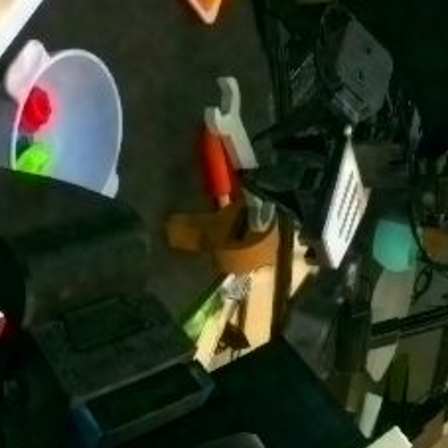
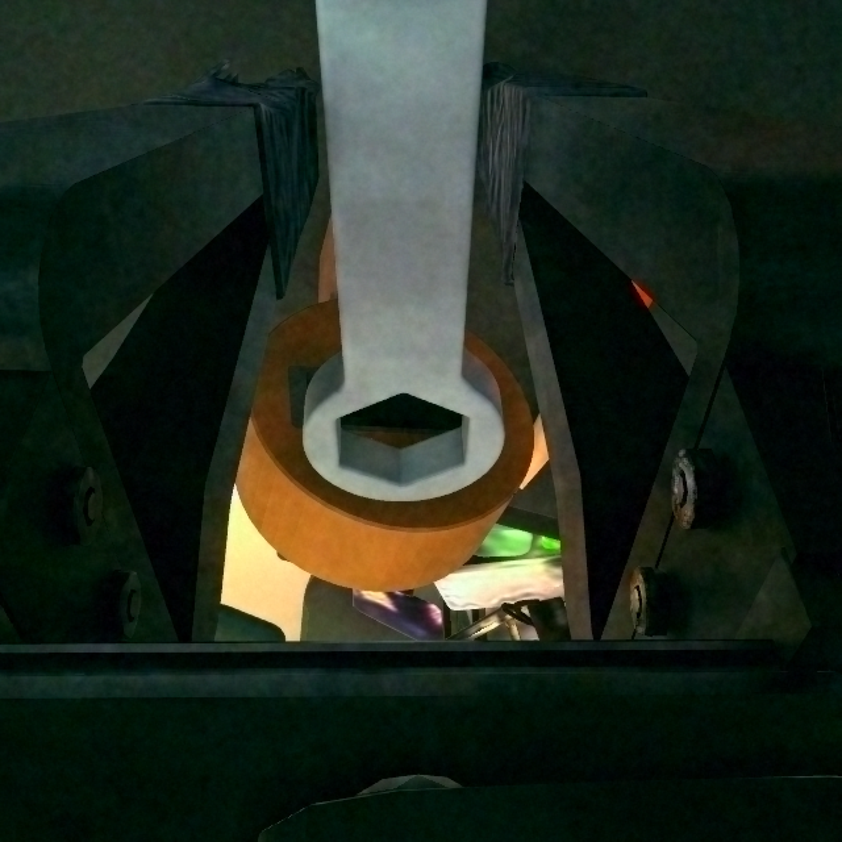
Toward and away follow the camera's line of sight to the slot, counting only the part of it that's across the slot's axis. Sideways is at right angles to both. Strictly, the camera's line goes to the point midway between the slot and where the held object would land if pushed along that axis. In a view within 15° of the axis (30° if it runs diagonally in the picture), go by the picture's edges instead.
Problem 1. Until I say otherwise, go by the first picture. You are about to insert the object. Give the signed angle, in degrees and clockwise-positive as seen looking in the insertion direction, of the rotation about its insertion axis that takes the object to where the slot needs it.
-6.9°
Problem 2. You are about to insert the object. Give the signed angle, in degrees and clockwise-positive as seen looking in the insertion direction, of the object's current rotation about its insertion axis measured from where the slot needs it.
+6.9°
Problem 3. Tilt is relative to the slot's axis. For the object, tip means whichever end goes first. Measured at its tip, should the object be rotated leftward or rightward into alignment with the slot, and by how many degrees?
Leftward, 9.6°
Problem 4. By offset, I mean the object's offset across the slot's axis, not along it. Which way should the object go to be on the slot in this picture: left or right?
left
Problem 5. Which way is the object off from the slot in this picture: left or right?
right
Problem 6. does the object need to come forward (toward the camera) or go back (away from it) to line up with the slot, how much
back, 14 mm
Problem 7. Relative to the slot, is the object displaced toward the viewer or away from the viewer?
Toward the viewer
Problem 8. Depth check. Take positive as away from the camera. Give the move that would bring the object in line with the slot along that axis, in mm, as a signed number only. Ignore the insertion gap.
+14
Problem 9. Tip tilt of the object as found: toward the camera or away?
As found, the tip is tilted 12.6° away from the camera.
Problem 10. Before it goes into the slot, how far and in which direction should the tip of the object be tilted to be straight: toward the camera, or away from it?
12.6° toward the camera
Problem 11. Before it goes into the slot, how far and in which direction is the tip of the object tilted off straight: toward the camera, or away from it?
12.6° away from the camera
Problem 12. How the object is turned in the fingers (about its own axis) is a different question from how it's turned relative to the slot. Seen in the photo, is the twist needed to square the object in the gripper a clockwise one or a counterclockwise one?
It's a clockwise twist.
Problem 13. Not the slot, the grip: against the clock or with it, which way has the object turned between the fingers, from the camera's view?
against
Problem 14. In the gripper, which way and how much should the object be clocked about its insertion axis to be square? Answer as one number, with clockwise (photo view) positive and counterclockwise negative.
1.5°
